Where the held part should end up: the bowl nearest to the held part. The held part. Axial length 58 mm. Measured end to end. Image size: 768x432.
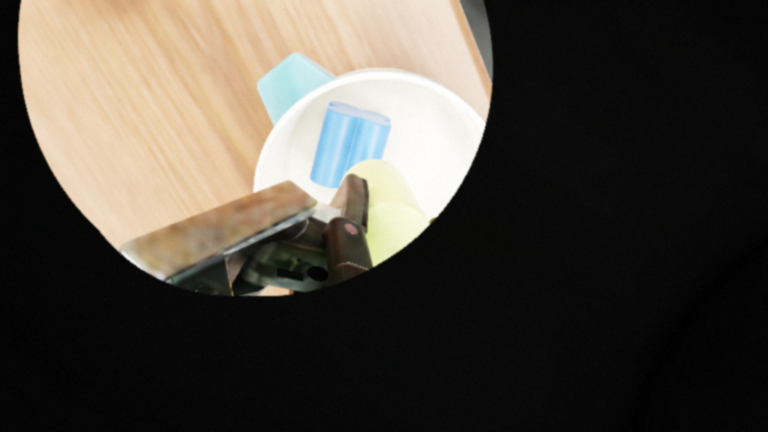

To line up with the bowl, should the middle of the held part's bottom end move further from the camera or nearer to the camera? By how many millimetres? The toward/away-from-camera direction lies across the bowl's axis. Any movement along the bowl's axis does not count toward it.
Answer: 15.0 mm further
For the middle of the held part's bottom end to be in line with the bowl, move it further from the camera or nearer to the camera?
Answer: further
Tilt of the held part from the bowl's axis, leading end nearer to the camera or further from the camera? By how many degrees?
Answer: 0 degrees
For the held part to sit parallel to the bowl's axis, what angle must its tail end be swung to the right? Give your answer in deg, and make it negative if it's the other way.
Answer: -5
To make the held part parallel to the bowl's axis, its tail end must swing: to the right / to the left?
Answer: left
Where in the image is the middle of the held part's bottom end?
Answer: [373, 192]
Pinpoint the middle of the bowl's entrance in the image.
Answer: [381, 203]
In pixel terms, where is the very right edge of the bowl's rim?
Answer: [502, 200]
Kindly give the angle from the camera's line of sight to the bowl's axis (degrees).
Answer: 19
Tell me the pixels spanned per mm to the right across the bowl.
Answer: 2.0
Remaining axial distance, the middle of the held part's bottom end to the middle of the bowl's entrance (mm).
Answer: 29.4 mm
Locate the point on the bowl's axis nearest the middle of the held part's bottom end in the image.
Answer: [381, 224]
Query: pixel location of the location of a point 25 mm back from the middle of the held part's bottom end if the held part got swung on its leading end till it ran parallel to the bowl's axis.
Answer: [373, 212]
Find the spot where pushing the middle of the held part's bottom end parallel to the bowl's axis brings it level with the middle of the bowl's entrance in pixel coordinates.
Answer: [373, 173]
